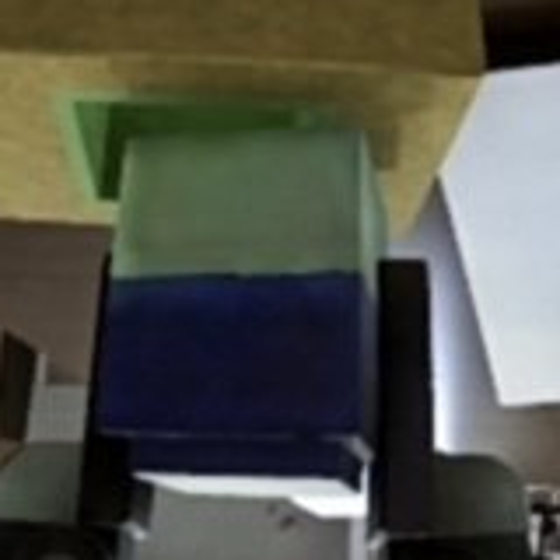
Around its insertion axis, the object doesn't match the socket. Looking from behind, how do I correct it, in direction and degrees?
Clockwise by 16°
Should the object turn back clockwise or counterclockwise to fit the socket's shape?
clockwise
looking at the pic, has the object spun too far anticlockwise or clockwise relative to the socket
anticlockwise
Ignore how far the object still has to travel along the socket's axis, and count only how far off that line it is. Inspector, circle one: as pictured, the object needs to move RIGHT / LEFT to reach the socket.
Left
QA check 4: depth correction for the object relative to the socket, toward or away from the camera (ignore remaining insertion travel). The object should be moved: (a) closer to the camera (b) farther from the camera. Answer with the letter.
b
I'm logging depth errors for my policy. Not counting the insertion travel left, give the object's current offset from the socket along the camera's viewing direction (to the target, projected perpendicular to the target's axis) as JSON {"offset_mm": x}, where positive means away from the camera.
{"offset_mm": -5}
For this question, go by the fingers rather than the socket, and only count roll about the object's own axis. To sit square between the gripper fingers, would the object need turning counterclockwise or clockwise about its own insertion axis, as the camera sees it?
Clockwise
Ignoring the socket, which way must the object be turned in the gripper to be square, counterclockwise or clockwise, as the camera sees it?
It must be turned clockwise in the gripper.
